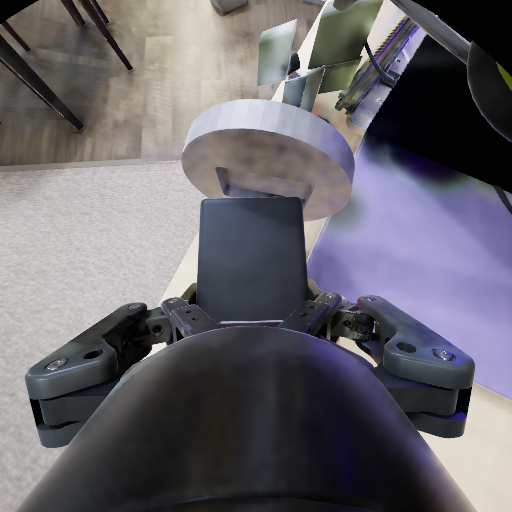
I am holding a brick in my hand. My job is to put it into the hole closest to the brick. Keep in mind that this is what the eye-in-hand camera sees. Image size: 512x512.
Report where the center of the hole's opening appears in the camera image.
(263,190)

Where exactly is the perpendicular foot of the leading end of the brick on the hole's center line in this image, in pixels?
(259,211)

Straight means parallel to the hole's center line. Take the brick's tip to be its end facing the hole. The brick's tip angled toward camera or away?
away

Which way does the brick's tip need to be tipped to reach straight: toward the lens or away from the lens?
Toward the lens, by 4°.

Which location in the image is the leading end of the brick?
(251,208)

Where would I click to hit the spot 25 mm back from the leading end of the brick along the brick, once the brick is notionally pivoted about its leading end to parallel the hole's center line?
(245,237)

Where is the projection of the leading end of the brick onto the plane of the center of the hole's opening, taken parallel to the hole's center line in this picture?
(256,188)

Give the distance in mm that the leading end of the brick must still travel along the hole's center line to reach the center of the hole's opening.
19 mm

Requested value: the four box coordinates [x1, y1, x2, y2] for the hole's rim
[214, 165, 316, 210]

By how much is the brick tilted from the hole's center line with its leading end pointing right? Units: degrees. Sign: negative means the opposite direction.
-13

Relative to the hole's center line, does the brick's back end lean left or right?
Right

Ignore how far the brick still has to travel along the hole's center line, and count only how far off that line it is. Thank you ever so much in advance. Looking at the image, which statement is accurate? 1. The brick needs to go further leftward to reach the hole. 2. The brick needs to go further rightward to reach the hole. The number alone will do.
2

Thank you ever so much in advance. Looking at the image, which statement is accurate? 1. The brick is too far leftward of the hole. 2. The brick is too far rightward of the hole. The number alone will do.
1

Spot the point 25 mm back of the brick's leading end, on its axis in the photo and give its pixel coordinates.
(252,238)
